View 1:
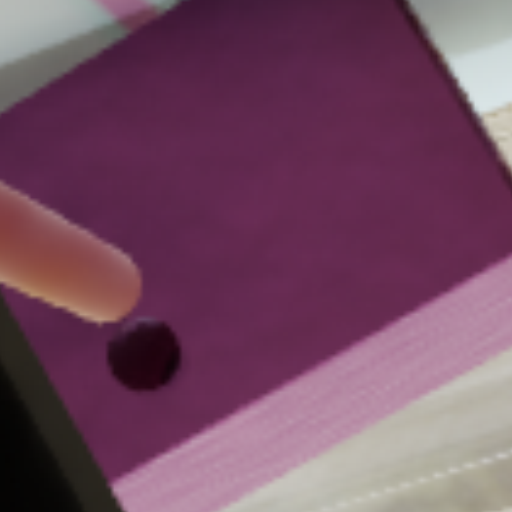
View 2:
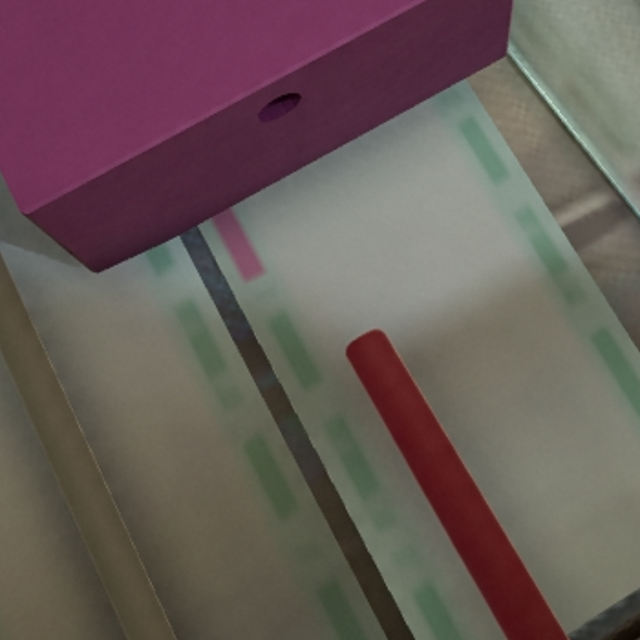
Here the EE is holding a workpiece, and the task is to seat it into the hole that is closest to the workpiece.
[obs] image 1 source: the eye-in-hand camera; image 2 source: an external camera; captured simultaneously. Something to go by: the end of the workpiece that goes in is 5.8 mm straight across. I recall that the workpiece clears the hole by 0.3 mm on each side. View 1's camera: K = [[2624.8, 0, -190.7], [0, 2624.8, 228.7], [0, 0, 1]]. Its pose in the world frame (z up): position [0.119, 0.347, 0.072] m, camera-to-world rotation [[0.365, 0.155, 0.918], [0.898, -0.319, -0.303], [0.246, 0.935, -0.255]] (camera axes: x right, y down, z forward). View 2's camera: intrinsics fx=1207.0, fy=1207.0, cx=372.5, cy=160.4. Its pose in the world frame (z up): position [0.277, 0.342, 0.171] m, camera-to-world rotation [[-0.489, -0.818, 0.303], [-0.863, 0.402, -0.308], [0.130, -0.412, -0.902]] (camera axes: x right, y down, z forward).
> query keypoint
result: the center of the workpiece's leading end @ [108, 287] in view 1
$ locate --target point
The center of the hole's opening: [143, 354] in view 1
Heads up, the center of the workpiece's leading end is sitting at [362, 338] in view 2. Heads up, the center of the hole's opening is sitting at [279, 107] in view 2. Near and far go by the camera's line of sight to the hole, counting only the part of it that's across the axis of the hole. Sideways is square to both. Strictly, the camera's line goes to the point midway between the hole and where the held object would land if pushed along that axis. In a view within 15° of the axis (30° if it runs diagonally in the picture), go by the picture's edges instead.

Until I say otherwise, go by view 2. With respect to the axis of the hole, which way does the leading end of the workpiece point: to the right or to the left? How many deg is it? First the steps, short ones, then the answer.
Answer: Leading end at [362, 338]
30 mm back along its center line: [496, 567]
If it were straight, that would be at [492, 569]
The difference has a component of 4.2 px to the right
At about 8.95 px/mm, that's 4.2 / 8.95 = 0.5 mm
Its tail end leans asin(0.5 / 30) = 1° that way, so its leading end points to the left
So: 1 degree left
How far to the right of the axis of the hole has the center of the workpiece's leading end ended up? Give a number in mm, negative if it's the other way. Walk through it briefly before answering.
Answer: Leading end at [362, 338], hole at [279, 107]
Gap along the axis ≈ 31.8 mm
Pushed straight in, it lands at [240, 123]
Its miss has a component of 41.3 px to the left
Scale that way ≈ 7.81 px/mm
Offset = 41.3 / 7.81 = 5.3 mm
So: -5.3
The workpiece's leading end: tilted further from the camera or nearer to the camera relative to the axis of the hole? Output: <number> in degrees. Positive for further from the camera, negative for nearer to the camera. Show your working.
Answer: If it were straight, the workpiece would be seen about 79° from end-on
It's seen about 80° from end-on
Its tail end leans 80 - 79 = 1° further from the camera, so its leading end points nearer to the camera
So: -1
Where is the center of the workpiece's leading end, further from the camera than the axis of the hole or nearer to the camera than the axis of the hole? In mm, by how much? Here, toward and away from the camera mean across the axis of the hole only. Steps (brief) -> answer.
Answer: View 2: leading end at [362, 338], hole at [279, 107]
View 1: leading end at [108, 287], hole at [143, 354]
Let g be the gap along the axis, d the offset away from view 2's camera, and s the offset to the right in view 2
s ≈ -5.3 mm
In view 2 it looks 28.8 mm out along the axis: 0.93 g + 0.38 d + 0.01 s = 28.8
In view 1 it looks 4.3 mm out along the axis: 0.27 g + 0.8 d + 0.53 s = 4.3
Solving: g = 31.8 mm, d = -1.8 mm
So: 1.8 mm nearer
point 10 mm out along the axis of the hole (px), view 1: [113, 340]
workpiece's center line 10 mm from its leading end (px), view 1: [68, 268]
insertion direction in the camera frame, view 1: [0.36, 0.15, 0.92]
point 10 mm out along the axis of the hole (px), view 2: [316, 171]
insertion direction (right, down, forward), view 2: [-0.49, -0.82, 0.30]
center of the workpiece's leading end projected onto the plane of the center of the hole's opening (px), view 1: [206, 338]
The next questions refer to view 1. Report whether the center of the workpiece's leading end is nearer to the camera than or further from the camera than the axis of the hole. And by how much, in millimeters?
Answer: 4.3 mm nearer
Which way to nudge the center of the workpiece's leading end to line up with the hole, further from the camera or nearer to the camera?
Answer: further
